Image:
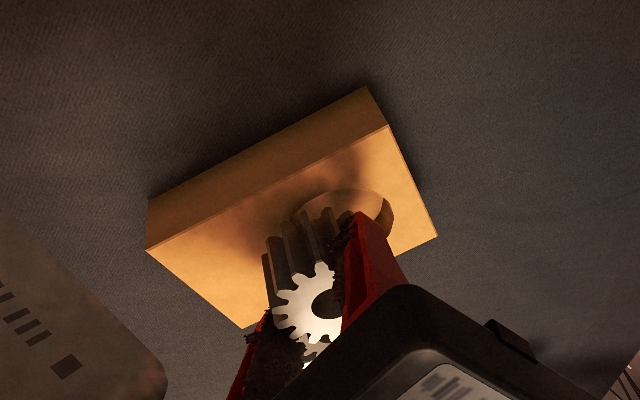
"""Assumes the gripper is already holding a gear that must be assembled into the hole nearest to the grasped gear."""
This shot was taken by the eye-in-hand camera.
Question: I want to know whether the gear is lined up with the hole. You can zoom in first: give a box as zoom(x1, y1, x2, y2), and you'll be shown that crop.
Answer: zoom(180, 120, 460, 400)
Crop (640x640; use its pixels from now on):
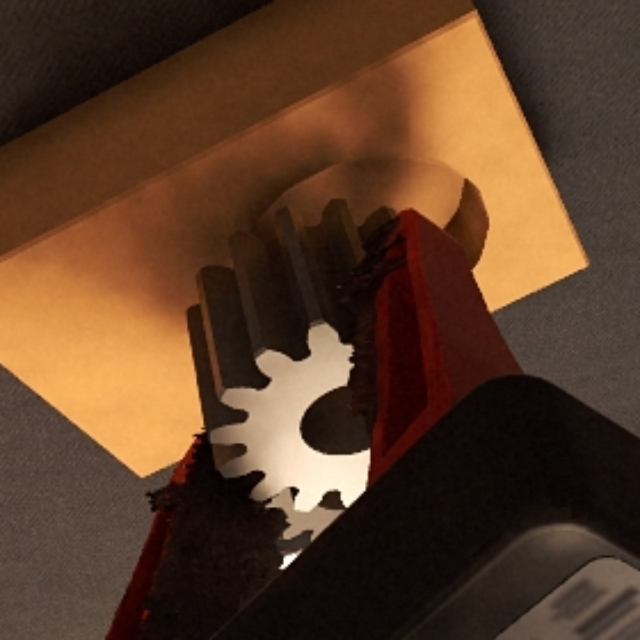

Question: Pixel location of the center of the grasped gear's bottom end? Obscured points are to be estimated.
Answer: (316, 300)

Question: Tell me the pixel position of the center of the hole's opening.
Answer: (366, 253)

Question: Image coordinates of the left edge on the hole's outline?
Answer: (244, 292)

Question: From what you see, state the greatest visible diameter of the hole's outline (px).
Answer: 255

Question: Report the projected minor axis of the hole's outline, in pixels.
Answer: 171

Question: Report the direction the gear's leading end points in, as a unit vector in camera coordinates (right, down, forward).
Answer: [-0.21, -0.59, 0.78]

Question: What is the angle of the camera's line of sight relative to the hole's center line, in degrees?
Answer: 48.2

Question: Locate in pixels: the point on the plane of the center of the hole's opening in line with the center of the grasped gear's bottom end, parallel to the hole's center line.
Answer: (304, 261)

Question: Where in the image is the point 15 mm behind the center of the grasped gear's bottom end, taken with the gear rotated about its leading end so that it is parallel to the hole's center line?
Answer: (337, 372)

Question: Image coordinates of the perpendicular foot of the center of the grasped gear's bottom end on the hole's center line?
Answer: (380, 291)

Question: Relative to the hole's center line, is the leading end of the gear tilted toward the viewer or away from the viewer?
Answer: away

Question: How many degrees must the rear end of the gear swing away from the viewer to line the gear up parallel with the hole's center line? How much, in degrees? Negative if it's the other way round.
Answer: 4.9

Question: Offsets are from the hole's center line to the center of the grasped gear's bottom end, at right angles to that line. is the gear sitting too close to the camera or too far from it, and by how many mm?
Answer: too close to the camera, 2.9 mm
